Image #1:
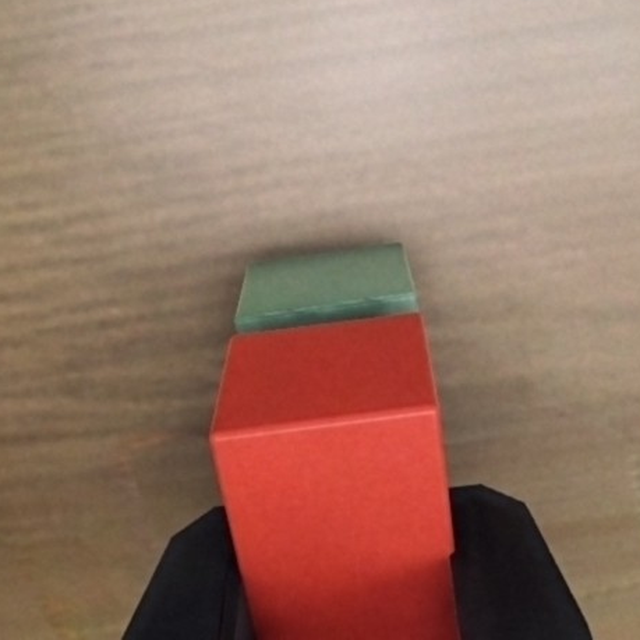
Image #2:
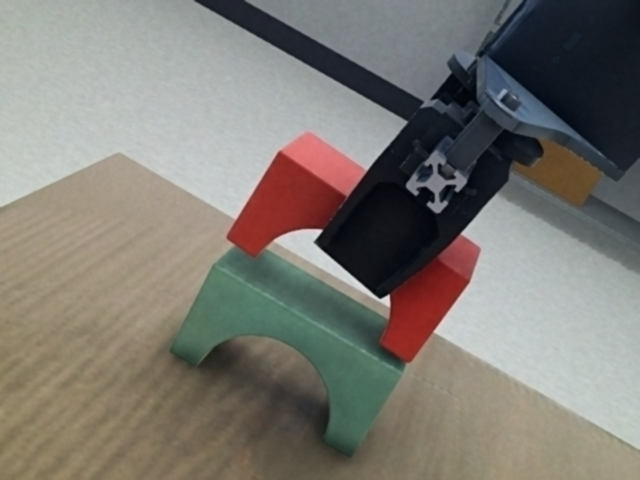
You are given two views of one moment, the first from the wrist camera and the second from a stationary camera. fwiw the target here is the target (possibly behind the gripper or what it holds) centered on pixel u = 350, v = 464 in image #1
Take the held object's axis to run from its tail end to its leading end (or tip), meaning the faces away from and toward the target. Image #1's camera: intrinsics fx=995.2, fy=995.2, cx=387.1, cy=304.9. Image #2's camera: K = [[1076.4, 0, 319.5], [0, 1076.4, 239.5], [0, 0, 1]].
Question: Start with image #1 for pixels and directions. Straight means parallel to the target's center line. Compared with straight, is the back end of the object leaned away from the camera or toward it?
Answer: Away from the camera
